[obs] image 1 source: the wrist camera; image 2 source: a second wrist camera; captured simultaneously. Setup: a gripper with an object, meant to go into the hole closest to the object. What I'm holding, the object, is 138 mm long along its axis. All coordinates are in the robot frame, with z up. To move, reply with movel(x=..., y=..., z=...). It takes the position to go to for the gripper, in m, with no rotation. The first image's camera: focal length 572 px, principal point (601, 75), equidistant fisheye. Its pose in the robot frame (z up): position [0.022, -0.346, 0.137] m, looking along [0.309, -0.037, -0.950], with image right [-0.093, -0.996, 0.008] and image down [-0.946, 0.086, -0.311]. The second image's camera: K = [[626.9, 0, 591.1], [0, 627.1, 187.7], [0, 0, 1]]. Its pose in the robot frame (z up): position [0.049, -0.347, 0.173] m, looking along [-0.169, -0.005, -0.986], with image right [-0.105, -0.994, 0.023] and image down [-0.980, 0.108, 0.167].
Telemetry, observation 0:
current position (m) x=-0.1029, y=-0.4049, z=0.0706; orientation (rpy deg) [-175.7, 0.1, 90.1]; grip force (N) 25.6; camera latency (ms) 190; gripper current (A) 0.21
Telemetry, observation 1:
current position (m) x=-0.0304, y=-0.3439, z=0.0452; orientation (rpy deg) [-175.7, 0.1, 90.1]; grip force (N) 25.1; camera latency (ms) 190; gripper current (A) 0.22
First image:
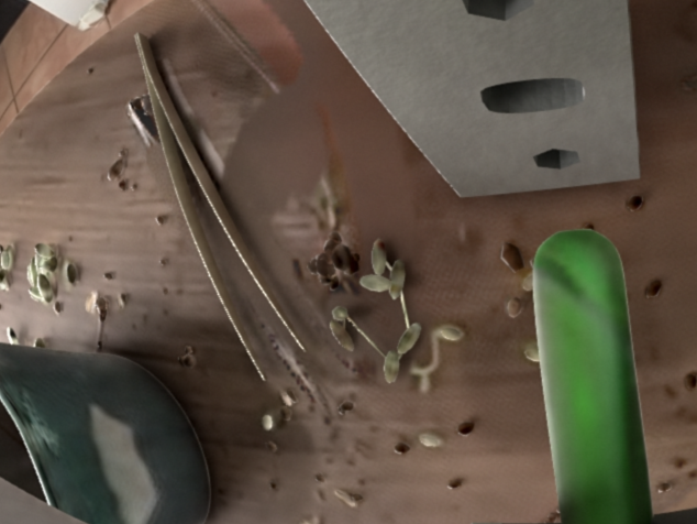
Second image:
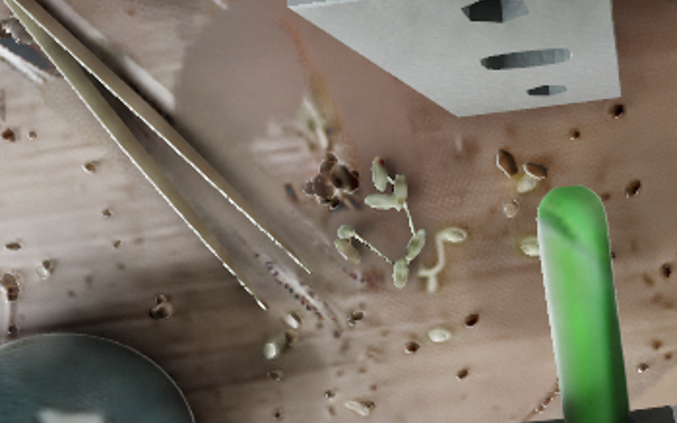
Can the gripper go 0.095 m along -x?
movel(x=-0.1254, y=-0.3439, z=0.0452)
